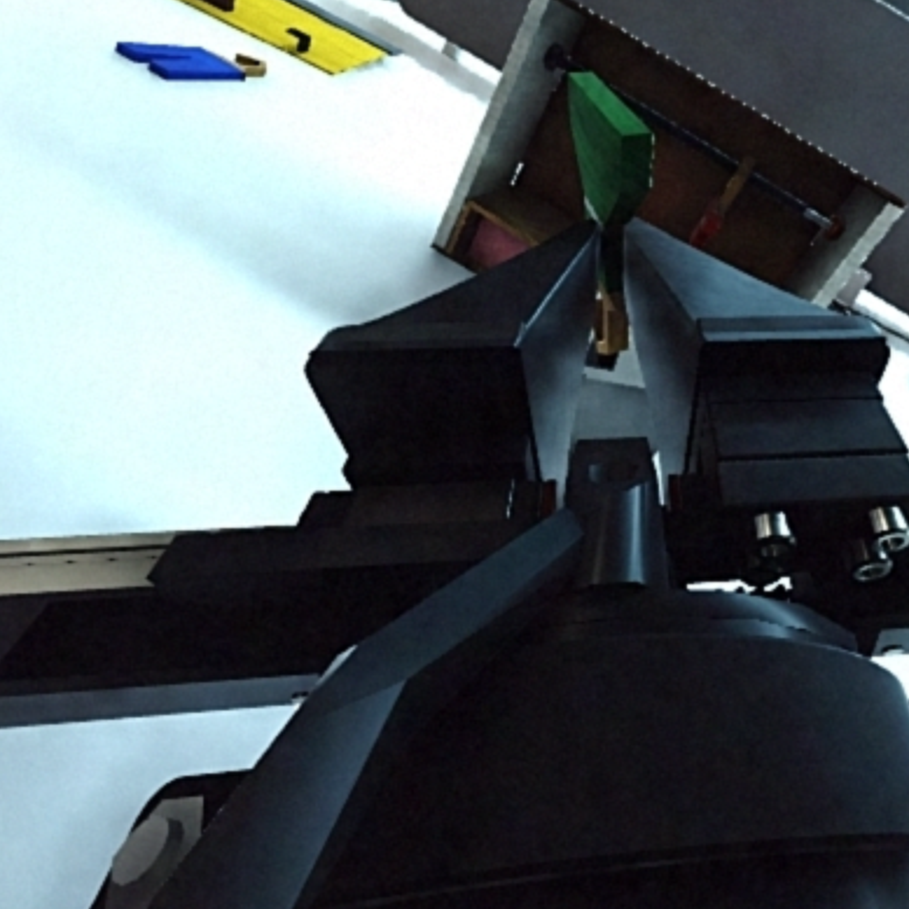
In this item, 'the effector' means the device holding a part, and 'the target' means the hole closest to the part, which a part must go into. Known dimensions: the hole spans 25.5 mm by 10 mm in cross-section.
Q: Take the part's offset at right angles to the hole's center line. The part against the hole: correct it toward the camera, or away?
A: away
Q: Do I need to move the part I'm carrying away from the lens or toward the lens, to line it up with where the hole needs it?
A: I need to move it away from the lens.
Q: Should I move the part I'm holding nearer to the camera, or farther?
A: I should move it farther.
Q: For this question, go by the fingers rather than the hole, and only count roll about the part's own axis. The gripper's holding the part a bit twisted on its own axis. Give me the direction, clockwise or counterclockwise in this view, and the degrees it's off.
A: Counterclockwise, 18°
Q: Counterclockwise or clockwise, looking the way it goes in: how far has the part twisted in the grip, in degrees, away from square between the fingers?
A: counterclockwise, 18 degrees
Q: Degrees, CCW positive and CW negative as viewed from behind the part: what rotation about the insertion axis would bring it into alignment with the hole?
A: -33°
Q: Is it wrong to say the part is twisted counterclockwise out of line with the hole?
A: No
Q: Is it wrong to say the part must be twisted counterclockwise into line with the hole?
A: Yes
